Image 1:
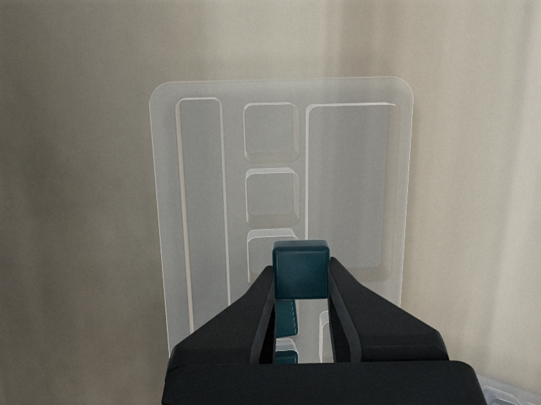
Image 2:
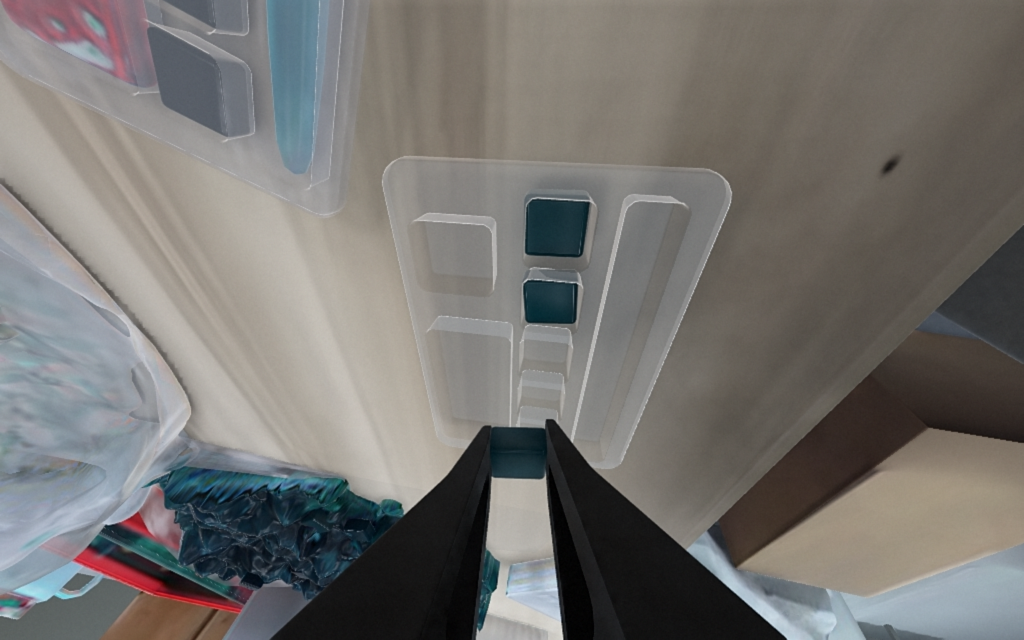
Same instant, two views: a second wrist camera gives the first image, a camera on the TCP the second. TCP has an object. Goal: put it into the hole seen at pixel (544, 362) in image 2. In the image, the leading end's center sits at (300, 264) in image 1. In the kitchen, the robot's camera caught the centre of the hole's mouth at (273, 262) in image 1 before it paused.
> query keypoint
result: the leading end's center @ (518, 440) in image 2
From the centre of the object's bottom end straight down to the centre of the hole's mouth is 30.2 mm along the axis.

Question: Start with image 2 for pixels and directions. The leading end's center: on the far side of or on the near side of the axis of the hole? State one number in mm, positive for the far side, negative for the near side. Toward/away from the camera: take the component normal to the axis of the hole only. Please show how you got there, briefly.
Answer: Image 2: leading end at (518, 440), hole at (544, 362)
Image 1: leading end at (300, 264), hole at (273, 262)
Let g be the gap along the axis, d the offset away from image 2's camera, and s the offset to the right in image 2
s ≈ -6.7 mm
In image 2 it looks 29.5 mm out along the axis: 0.69 g + 0.72 d + 0.03 s = 29.5
In image 1 it looks 3.1 mm out along the axis: 0.42 g - 0.88 d - 0.21 s = 3.1
Solving: g = 30.1 mm, d = 12.4 mm
Final answer: 12.4
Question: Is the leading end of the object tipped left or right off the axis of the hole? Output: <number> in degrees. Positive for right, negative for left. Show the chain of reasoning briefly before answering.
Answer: Leading end at (518, 440)
10 mm back along its center line: (517, 466)
If it were straight, that would be at (514, 466)
The difference has a component of 3.3 px right
At about 2.9 px/mm, that's 3.3 / 2.9 = 1.1 mm
Its tail end leans asin(1.1 / 10) = 6° that way, so its leading end points left
Final answer: -6
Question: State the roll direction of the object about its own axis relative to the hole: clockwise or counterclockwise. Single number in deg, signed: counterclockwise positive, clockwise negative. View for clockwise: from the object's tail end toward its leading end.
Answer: 1
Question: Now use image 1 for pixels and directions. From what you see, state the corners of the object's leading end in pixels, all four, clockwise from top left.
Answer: (272, 239), (328, 237), (328, 288), (274, 289)
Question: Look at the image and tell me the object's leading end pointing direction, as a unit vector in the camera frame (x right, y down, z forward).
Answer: [0.02, -0.29, 0.96]
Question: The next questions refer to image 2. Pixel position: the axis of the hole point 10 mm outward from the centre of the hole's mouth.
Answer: (542, 380)
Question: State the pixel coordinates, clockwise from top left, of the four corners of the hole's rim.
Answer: (519, 338), (574, 345), (567, 384), (517, 378)
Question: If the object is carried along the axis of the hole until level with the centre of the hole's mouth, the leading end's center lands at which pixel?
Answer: (526, 380)
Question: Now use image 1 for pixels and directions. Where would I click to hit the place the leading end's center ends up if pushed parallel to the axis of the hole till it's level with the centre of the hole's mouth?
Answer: (290, 234)
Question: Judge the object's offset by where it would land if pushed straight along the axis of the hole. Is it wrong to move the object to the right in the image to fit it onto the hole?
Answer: Yes
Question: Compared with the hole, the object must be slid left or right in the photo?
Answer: Left
